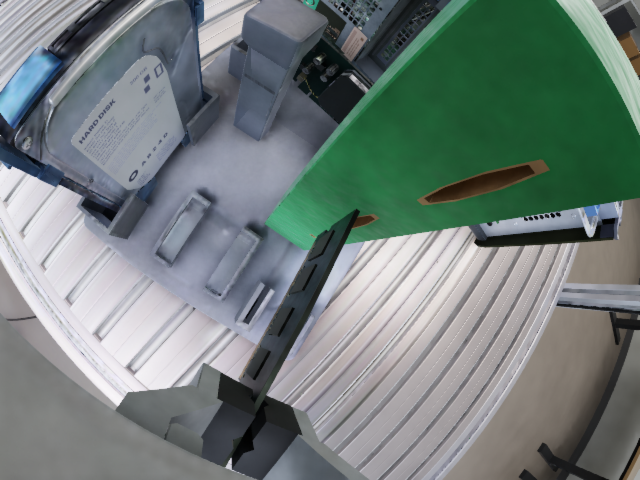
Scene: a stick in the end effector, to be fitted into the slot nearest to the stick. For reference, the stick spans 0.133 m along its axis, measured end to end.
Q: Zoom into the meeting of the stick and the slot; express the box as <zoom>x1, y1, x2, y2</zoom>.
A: <zoom>70, 80, 420, 430</zoom>
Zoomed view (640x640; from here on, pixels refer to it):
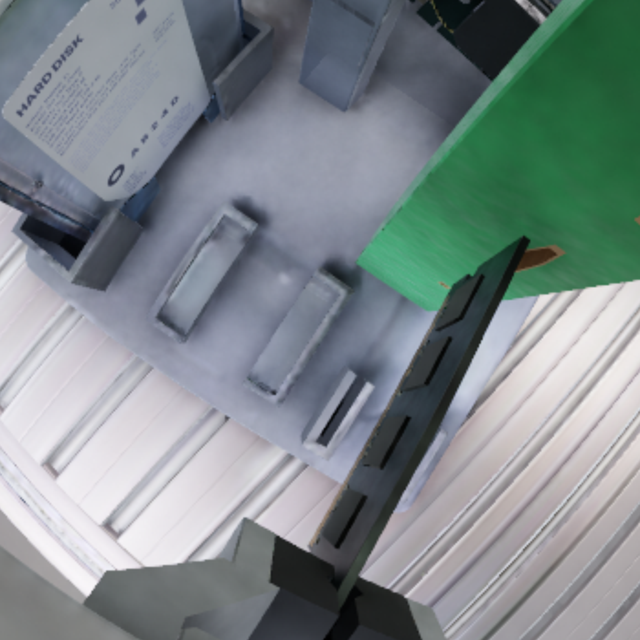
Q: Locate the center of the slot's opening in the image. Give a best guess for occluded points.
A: (520, 261)
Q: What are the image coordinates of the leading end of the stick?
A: (486, 264)
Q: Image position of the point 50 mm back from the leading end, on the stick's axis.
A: (356, 507)
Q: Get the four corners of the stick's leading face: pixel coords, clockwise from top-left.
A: (453, 283), (522, 235), (529, 240), (459, 287)
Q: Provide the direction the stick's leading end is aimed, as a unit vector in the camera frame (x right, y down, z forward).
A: [0.44, -0.80, 0.42]
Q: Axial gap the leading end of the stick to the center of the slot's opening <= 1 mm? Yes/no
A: No
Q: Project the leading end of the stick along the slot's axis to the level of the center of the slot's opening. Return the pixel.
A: (508, 230)
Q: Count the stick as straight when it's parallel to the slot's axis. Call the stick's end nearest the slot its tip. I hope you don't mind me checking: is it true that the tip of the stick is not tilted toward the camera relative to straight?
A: Yes
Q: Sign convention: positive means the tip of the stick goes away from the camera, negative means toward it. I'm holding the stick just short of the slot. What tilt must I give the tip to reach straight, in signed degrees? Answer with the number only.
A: -12.6
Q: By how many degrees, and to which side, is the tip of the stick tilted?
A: 3.7° to the left
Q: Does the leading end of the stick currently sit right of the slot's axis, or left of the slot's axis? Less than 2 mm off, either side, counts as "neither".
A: Left
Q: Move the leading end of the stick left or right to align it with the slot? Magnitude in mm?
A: Right, 5.5 mm
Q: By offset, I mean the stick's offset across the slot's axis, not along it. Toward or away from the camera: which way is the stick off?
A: Toward the camera
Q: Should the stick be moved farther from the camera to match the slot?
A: Yes
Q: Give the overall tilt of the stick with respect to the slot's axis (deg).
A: 13.1°
